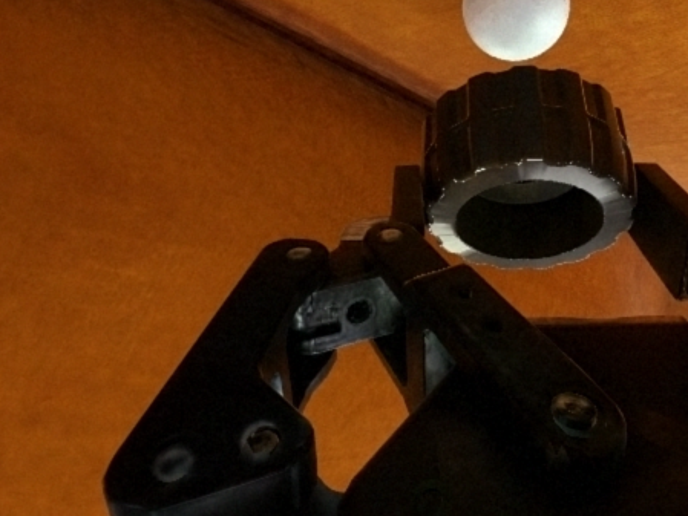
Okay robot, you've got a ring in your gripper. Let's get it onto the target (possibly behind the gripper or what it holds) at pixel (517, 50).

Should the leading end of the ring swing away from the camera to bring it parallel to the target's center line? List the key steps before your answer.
If it were straight, the ring would be seen about 64° from end-on
It's seen about 50° from end-on
Its tail end leans 64 - 50 = 14° toward the camera, so its leading end points away from the camera
=> no
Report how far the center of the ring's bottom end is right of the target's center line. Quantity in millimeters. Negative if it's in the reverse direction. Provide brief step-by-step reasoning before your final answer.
Leading end at (519, 136), target at (517, 50)
Gap along the axis ≈ 33.6 mm
Pushed straight on, it lands at (515, 46)
Its miss has a component of 1.9 px left
Scale that way ≈ 2.99 px/mm
Offset = 1.9 / 2.99 = 0.6 mm
=> -0.6
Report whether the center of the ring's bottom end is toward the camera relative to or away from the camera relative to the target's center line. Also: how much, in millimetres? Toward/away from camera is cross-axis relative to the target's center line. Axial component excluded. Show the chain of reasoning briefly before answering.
Leading end at (519, 136), target at (517, 50)
Gap along the axis ≈ 33.6 mm
Pushed straight on, it lands at (515, 46)
Its miss has a component of 4.5 px toward the camera
Scale that way ≈ 1.68 px/mm
Offset = 4.5 / 1.68 = 2.7 mm
=> 2.7 mm toward
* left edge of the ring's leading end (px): (422, 143)
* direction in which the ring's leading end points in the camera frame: [0.03, -0.77, 0.64]
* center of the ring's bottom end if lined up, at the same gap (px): (522, 140)
